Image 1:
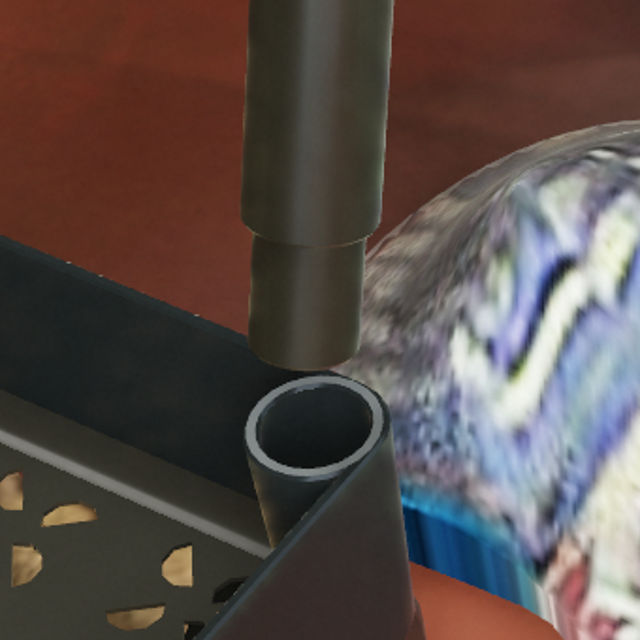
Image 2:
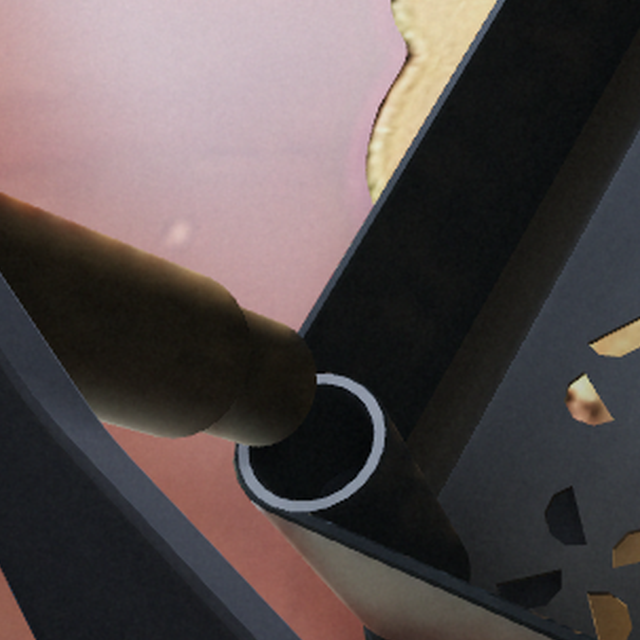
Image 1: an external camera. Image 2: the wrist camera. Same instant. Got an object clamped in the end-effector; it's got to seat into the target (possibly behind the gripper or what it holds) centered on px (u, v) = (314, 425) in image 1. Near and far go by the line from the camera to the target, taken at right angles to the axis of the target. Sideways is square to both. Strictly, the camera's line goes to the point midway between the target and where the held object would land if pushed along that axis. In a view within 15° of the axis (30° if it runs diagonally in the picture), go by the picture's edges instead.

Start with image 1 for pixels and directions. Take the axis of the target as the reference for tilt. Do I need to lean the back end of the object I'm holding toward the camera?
Yes.
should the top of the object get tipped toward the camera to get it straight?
yes
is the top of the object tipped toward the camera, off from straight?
no
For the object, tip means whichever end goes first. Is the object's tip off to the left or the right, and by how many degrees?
The left, 13°
